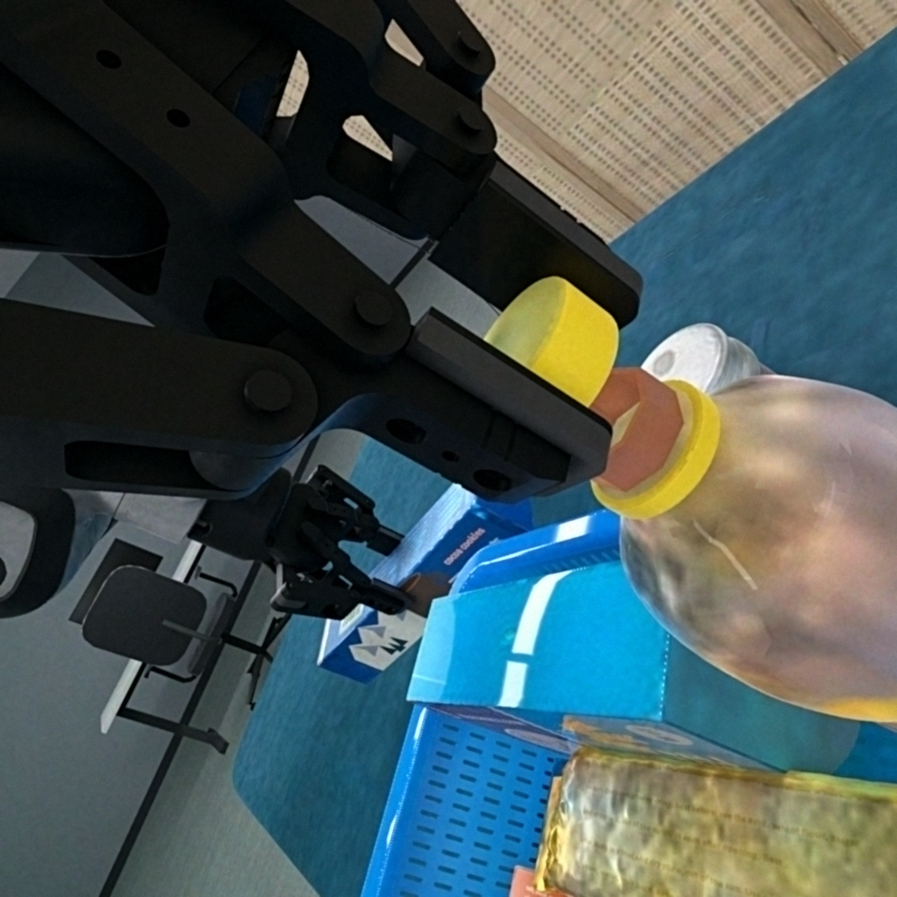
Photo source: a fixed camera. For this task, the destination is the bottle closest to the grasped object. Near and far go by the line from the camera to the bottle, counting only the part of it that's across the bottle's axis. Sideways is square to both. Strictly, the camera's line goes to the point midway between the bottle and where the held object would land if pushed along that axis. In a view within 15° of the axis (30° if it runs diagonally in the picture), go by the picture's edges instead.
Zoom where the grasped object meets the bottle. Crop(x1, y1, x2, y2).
crop(430, 200, 730, 500)
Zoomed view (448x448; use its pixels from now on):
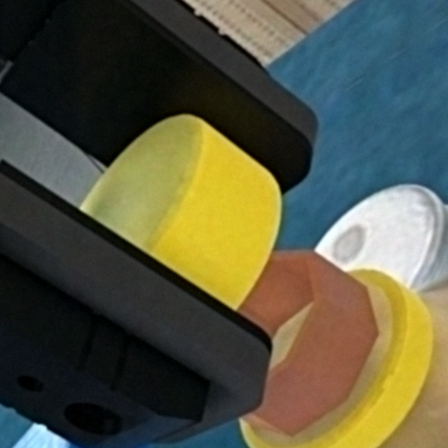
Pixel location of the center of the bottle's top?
[254, 324]
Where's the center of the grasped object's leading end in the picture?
[198, 272]
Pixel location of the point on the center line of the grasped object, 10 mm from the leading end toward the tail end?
[138, 230]
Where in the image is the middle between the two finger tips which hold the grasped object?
[203, 258]
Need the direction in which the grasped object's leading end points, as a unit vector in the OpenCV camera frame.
[0.81, 0.48, 0.34]
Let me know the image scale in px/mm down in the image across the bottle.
7.7
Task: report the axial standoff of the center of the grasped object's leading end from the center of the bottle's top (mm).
12.0
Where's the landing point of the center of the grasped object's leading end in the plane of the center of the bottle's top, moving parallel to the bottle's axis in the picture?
[268, 318]
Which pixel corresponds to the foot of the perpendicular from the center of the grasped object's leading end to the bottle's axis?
[185, 280]
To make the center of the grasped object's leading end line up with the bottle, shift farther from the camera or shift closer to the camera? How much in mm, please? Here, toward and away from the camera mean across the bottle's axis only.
2.0 mm farther
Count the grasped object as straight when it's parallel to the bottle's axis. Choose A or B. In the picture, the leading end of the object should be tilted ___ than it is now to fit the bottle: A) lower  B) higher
B
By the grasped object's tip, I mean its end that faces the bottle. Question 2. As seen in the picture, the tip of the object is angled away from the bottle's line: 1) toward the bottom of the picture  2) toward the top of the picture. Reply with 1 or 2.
1
